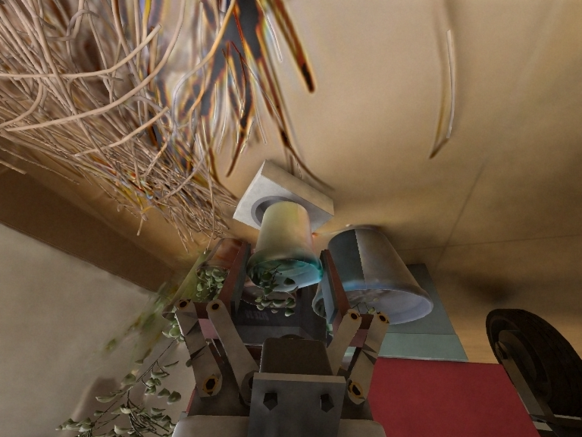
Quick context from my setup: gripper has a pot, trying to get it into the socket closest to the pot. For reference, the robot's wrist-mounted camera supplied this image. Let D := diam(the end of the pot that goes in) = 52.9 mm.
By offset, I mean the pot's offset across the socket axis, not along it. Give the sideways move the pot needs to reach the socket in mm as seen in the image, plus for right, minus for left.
-10 mm
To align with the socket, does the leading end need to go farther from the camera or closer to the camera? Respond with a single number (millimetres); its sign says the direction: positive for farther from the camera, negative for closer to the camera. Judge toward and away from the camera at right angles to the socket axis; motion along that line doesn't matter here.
20
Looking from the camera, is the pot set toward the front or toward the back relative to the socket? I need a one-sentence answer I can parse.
It is set toward the front.
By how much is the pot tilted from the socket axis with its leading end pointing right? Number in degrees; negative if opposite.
-5
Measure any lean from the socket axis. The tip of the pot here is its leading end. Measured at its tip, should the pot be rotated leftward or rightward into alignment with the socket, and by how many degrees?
Rightward, 5°
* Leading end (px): (286, 216)
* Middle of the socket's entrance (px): (277, 216)
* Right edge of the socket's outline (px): (299, 220)
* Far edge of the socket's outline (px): (275, 230)
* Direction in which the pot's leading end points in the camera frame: [0.00, -0.74, 0.67]
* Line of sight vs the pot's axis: 47°
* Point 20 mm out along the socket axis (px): (275, 228)
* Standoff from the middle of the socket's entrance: 15 mm
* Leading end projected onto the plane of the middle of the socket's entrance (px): (287, 206)
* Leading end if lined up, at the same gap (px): (276, 225)
